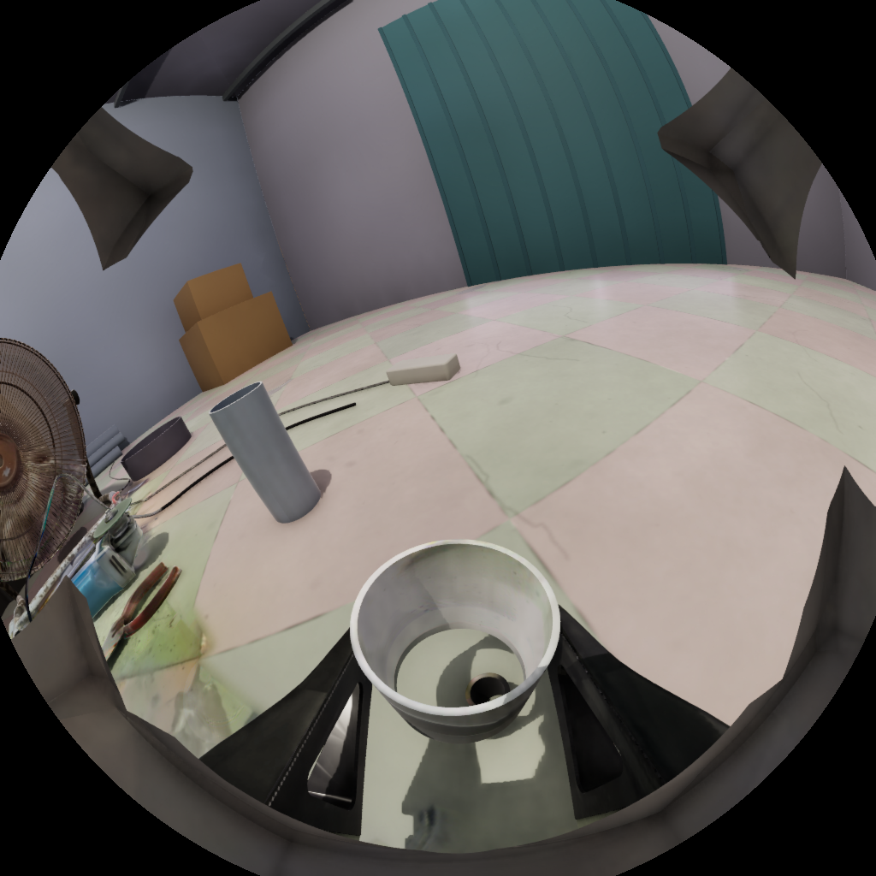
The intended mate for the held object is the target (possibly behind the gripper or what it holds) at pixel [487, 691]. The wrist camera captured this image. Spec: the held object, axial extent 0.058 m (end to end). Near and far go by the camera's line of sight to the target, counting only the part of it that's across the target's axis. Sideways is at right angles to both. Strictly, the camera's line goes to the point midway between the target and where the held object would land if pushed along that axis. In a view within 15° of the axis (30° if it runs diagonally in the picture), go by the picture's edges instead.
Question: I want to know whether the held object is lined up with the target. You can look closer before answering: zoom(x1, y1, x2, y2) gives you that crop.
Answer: zoom(360, 530, 610, 780)
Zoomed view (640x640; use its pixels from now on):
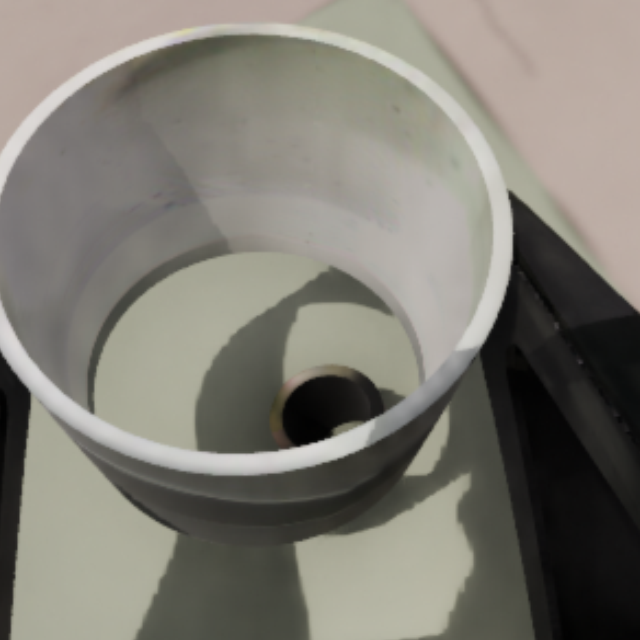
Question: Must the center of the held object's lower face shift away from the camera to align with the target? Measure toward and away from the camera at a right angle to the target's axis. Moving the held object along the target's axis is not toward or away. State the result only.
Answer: no
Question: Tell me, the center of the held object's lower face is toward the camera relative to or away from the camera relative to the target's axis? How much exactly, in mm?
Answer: 8 mm away
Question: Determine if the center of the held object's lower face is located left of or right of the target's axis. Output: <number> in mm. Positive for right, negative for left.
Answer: -6
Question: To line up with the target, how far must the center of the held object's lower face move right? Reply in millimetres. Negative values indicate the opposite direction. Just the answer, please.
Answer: 6
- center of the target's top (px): (325, 413)
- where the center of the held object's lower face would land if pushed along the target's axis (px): (266, 397)
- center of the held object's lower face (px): (256, 386)
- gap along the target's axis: 7 mm
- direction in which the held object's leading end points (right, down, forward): [0.08, 0.87, 0.49]
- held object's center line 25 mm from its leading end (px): (251, 331)
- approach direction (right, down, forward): [0.28, 0.83, 0.48]
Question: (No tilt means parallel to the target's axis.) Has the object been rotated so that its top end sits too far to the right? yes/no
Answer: yes
